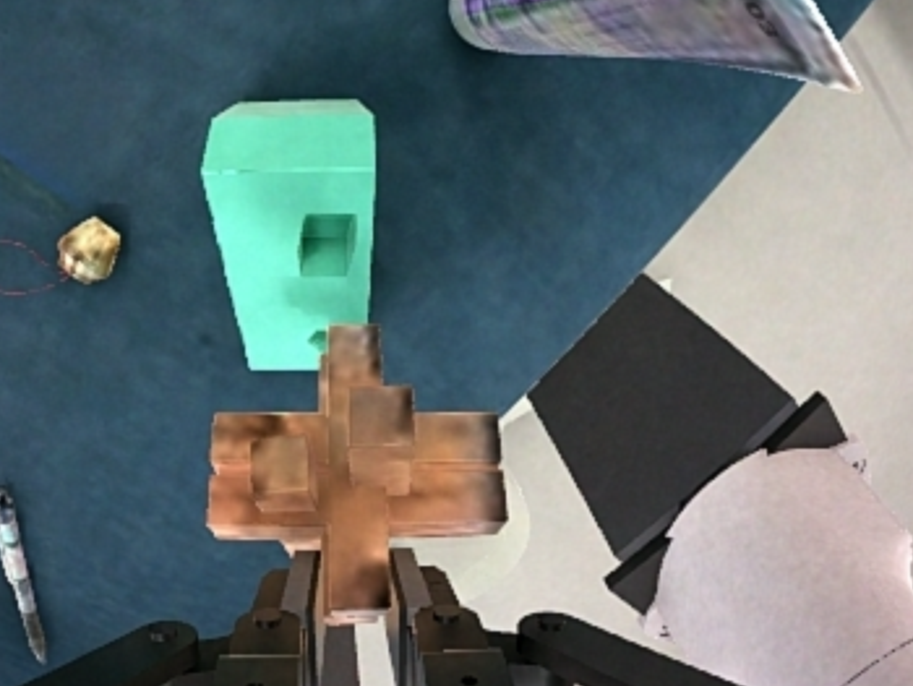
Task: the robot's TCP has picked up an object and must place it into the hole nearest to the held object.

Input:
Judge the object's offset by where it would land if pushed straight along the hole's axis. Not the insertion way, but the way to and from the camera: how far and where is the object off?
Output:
10 mm too far from the camera
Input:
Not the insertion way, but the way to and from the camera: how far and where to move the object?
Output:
10 mm closer to the camera
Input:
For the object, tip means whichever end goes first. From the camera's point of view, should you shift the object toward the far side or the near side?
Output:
The near side
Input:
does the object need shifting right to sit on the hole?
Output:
no
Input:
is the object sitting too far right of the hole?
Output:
yes
